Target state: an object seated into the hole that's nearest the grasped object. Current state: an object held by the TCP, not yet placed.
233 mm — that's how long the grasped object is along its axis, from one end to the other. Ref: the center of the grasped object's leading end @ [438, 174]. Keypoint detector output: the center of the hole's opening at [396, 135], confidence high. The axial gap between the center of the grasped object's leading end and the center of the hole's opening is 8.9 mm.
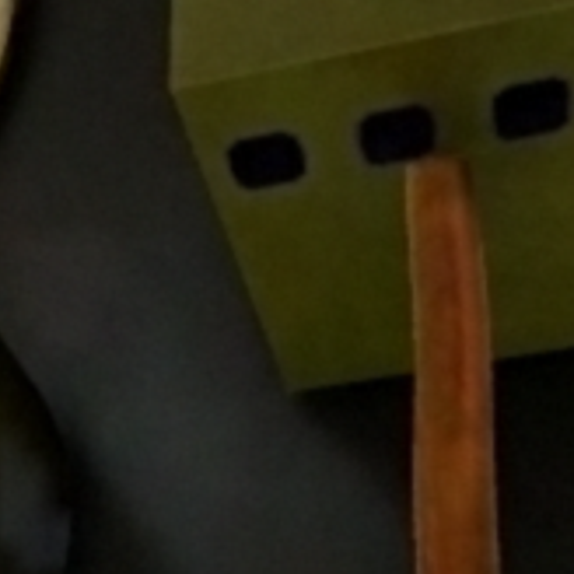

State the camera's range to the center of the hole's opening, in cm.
19.7 cm
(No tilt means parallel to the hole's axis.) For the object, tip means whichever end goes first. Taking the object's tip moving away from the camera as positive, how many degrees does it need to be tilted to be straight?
-7°
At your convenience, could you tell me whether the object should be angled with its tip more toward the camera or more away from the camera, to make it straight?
Toward
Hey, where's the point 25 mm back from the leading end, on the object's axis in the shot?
[445, 298]
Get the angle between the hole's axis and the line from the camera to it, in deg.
42
